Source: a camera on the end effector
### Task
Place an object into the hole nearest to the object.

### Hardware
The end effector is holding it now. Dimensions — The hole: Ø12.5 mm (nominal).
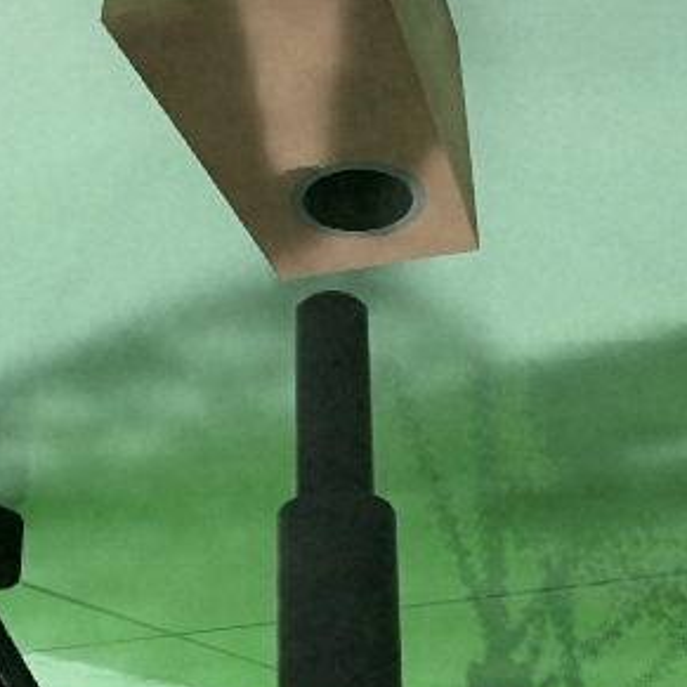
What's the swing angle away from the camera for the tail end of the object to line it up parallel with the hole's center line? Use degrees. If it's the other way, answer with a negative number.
0
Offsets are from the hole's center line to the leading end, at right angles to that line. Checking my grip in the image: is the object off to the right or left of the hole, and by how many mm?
Left, 3.2 mm
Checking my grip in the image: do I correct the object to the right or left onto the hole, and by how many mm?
Right, 3.2 mm
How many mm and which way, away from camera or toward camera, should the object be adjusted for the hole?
3.0 mm away from the camera.
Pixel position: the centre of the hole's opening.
(357,201)
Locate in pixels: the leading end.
(330,305)
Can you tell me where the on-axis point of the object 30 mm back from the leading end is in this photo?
(337,581)
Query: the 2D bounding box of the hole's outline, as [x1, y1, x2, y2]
[302, 169, 413, 231]
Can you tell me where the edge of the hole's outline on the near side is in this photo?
(357,168)
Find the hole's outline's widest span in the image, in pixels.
111 px
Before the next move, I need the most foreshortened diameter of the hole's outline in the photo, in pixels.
62 px
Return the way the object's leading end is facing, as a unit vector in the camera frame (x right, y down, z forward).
[-0.02, -0.97, 0.23]
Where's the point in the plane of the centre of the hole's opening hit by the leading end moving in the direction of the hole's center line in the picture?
(328,187)
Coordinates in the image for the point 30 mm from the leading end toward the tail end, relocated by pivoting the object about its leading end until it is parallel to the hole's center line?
(335,581)
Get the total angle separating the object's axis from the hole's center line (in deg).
1°
